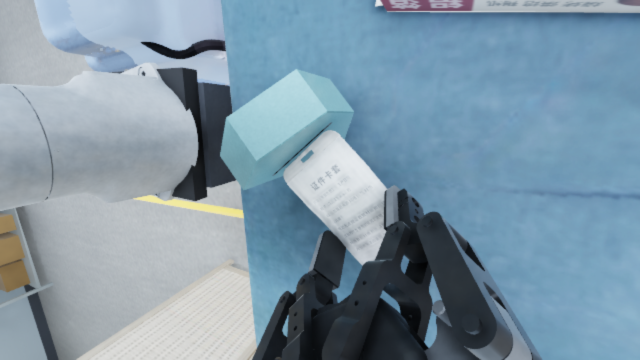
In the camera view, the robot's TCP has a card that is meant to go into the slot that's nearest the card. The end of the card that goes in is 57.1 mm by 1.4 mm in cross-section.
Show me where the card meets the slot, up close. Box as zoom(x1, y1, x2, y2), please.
zoom(200, 50, 440, 290)
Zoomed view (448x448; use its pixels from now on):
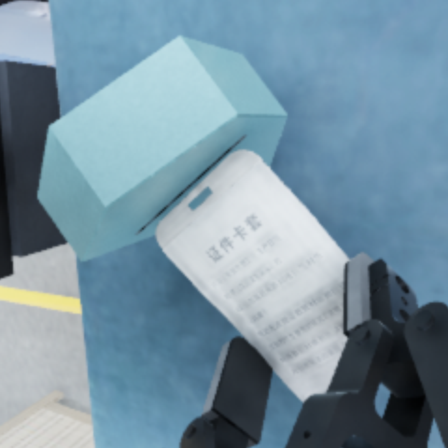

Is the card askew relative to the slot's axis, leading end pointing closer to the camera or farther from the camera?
Closer

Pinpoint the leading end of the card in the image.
(191, 190)

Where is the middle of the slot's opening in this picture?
(186, 189)

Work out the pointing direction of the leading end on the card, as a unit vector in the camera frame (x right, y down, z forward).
[-0.67, -0.74, -0.06]

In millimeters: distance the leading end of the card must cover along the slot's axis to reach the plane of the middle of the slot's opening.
3.8 mm

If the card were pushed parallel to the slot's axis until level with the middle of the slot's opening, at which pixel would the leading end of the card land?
(185, 182)

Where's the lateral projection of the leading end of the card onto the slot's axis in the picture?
(192, 196)
